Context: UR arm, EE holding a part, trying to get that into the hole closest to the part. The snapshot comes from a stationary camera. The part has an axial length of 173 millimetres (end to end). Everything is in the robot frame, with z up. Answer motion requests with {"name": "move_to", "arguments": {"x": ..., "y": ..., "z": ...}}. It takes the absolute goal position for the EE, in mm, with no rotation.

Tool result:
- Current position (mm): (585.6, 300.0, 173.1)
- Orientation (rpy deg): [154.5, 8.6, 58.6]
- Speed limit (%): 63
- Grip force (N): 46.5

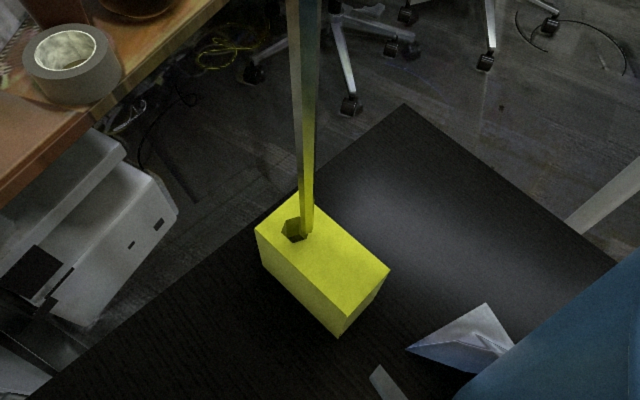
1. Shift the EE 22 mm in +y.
{"name": "move_to", "arguments": {"x": 585.6, "y": 322.0, "z": 173.1}}
